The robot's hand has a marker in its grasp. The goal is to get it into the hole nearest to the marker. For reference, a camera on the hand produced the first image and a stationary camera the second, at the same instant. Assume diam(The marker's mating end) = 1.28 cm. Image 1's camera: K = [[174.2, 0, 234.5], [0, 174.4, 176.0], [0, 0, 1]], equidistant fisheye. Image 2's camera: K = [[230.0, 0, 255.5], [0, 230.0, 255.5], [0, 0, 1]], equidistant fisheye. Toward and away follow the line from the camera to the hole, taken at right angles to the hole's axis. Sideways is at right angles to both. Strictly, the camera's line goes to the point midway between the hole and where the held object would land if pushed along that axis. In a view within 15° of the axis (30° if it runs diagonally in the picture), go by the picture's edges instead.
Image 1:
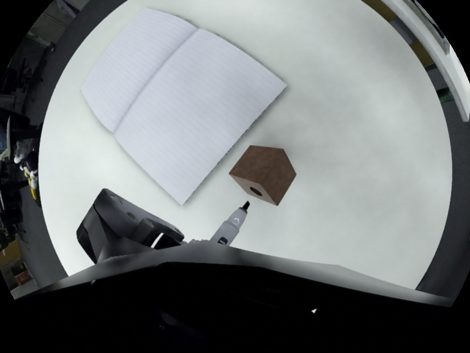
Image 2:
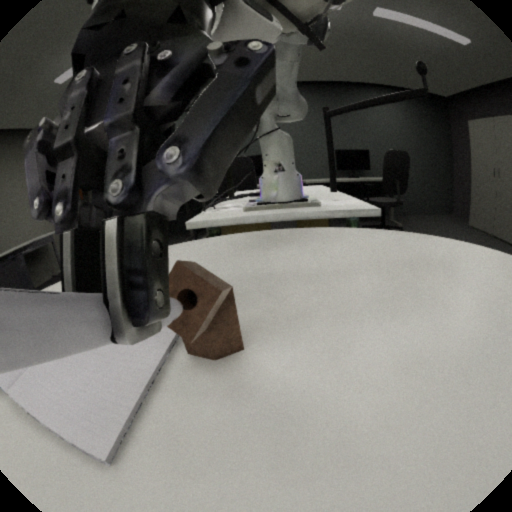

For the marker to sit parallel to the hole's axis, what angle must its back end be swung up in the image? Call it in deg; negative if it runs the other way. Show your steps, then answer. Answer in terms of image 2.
Leading end at (182, 306)
50 mm back along its center line: (133, 314)
If it were straight, that would be at (136, 325)
The difference has a component of 11.4 px up in the image
At about 2.57 px/mm, that's 11.4 / 2.57 = 4.4 mm
Its back end leans asin(4.4 / 50) = 5° that way, so its leading end points down in the image
Final answer: -5
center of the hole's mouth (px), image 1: (255, 191)
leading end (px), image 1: (249, 202)
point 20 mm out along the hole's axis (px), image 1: (243, 209)
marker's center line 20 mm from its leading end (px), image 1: (236, 219)
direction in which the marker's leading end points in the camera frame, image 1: [0.58, -0.74, 0.34]
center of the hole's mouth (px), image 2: (187, 299)
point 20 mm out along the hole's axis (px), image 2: (174, 304)
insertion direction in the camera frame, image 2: [0.06, 0.05, 1.00]
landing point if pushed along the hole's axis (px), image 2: (188, 304)
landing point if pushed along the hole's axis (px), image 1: (255, 192)
